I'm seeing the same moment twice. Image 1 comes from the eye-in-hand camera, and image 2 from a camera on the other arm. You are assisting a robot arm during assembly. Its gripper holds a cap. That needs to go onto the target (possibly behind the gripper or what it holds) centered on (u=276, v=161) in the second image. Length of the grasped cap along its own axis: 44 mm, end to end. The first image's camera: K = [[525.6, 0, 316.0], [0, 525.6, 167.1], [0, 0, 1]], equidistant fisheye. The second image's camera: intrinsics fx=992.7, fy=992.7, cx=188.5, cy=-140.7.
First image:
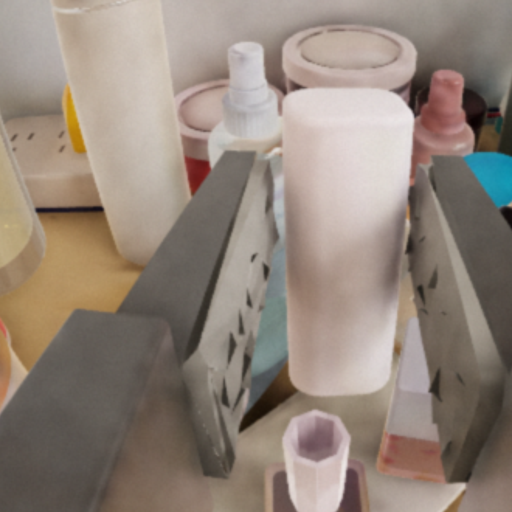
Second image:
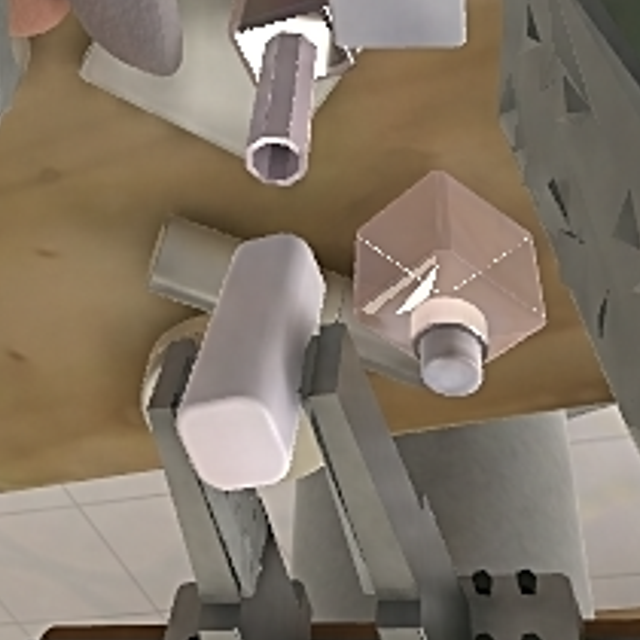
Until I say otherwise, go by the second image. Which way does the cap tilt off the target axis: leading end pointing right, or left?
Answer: right
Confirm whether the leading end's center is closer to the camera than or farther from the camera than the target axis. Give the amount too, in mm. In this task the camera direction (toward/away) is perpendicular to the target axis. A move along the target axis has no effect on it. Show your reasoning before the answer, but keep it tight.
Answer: The second image: leading end at (279, 272), target at (276, 161)
The first image: leading end at (338, 361), target at (316, 438)
Let g be the gap along the axis, d the offset away from the second image's camera, and s the offset to the right in the second image
s ≈ 3.5 mm
In the second image it looks 20.3 mm out along the axis: 0.68 g + 0.73 d - 0.01 s = 20.3
In the first image it looks 12.7 mm out along the axis: 0.42 g - 0.81 d - 0.4 s = 12.7
Solving: g = 31.2 mm, d = -1.2 mm
Answer: closer, 1.2 mm
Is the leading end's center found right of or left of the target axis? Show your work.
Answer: Leading end at (279, 272), target at (276, 161)
Gap along the axis ≈ 31.2 mm
Pushed straight on, it lands at (292, 159)
Its miss has a component of 16.0 px right
Scale that way ≈ 4.55 px/mm
Offset = 16.0 / 4.55 = 3.5 mm
Answer: right
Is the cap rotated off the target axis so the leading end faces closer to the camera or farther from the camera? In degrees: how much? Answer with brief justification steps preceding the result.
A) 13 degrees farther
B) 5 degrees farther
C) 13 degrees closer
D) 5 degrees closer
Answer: If it were straight, the cap would be seen about 49° from end-on
It's seen about 36° from end-on
Its rear end leans 49 - 36 = 13° closer to the camera, so its leading end points farther from the camera
Answer: A
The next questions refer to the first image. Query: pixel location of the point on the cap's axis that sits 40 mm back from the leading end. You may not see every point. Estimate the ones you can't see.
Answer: (345, 126)
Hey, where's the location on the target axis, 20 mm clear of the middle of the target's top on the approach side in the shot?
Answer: (315, 393)
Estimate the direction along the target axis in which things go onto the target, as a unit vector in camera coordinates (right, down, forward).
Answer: [0.00, 0.81, 0.58]
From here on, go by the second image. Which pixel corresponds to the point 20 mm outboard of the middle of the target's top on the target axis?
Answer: (266, 230)
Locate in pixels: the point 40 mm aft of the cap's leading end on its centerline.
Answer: (235, 428)
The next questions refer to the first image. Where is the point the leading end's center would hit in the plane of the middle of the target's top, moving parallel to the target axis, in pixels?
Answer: (334, 439)
